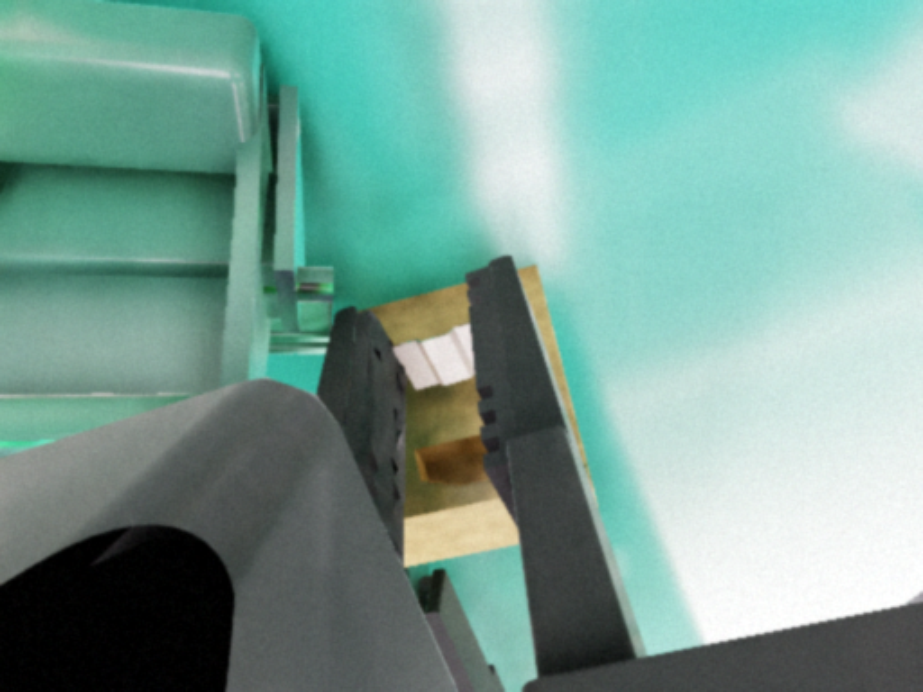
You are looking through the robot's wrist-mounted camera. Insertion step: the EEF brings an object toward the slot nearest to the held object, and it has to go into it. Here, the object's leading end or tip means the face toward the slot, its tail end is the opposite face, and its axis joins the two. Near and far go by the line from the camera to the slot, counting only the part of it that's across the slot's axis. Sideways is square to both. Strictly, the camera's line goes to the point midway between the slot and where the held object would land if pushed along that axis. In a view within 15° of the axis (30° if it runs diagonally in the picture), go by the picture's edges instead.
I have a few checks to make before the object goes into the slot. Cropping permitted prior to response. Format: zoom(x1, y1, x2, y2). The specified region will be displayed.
zoom(360, 350, 580, 570)
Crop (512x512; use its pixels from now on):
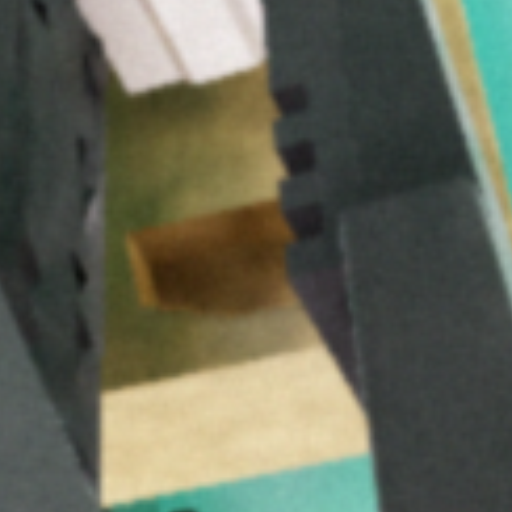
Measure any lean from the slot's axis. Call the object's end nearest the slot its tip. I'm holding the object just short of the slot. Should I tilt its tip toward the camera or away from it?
Away from the camera.
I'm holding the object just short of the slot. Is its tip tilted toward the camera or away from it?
Toward the camera.
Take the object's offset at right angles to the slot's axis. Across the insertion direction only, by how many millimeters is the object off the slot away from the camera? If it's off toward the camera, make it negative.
+9 mm
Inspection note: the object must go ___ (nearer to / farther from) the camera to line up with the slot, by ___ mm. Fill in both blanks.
Nearer to, 9 mm
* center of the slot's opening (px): x=275, y=251
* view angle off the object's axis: 48.9°
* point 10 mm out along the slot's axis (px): x=242, y=191
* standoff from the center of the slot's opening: 1.2 cm
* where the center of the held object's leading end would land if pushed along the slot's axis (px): x=275, y=140
